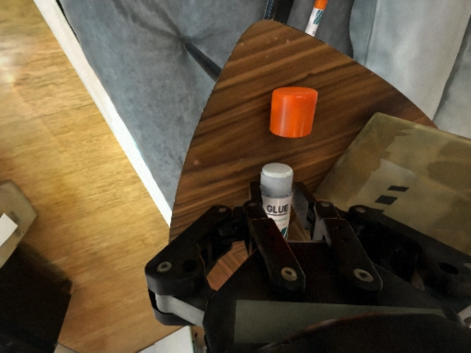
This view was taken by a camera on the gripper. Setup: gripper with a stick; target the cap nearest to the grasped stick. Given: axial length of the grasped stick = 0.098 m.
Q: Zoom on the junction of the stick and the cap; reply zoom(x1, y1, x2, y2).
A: zoom(230, 110, 360, 240)
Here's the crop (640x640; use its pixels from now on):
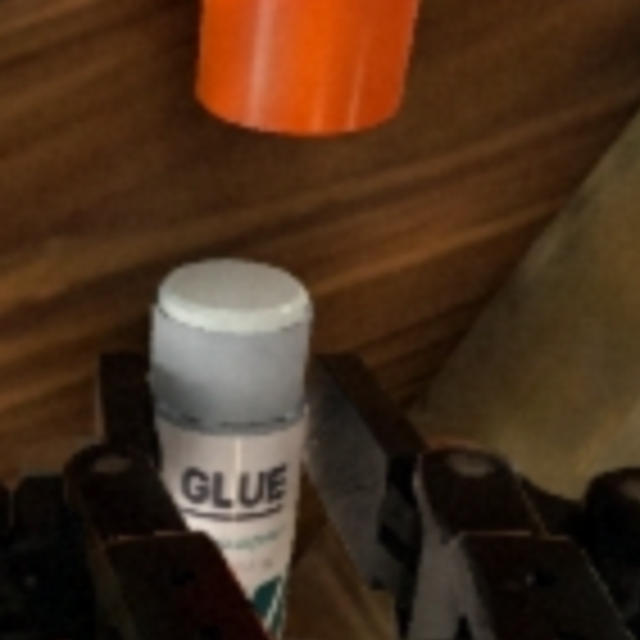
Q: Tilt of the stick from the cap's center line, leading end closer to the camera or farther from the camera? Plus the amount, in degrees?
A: 8° farther
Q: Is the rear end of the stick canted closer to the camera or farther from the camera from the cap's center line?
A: closer
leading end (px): [233, 283]
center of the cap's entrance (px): [296, 96]
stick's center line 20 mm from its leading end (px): [225, 395]
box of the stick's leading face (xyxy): [161, 257, 307, 312]
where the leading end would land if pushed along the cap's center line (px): [251, 95]
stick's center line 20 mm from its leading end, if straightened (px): [223, 386]
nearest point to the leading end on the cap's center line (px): [273, 285]
